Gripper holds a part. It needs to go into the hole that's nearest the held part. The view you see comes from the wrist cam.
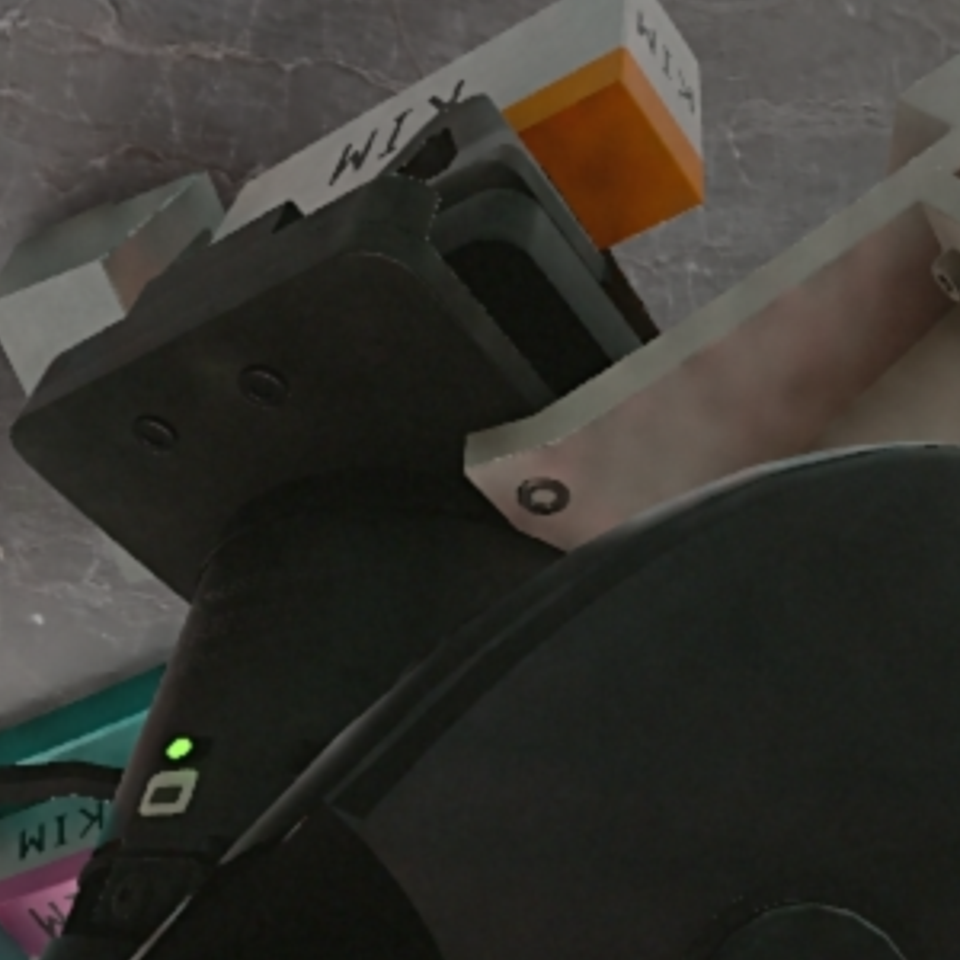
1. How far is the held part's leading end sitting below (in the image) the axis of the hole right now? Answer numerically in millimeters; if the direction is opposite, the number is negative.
-3
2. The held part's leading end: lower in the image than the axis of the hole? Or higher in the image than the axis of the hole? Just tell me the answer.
Higher
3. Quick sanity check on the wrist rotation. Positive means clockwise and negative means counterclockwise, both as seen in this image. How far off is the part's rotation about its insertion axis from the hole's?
-14.8°
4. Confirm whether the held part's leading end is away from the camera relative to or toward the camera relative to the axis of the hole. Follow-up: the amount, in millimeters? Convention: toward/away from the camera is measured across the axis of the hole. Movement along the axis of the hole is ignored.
Unclear from this view: somewhere between 0 mm and 10 mm away. I'd look again from closer, or from another side.
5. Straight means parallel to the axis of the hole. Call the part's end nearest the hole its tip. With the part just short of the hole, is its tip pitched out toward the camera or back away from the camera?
Back away from the camera
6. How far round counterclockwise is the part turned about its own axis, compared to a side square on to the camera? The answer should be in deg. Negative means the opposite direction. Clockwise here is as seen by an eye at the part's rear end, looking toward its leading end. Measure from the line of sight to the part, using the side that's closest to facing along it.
+24.3
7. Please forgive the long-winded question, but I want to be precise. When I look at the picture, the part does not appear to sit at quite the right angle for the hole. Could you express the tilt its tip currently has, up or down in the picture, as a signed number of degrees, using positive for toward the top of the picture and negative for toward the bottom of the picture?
-5.3°
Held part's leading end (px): (245, 288)
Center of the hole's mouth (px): (206, 315)
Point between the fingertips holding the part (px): (518, 188)
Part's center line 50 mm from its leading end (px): (397, 210)
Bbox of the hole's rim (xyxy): [142, 224, 257, 425]
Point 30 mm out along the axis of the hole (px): (313, 277)
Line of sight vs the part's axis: 50.5°
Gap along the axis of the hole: 12 mm
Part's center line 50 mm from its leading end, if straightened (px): (429, 220)
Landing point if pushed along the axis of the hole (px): (205, 302)
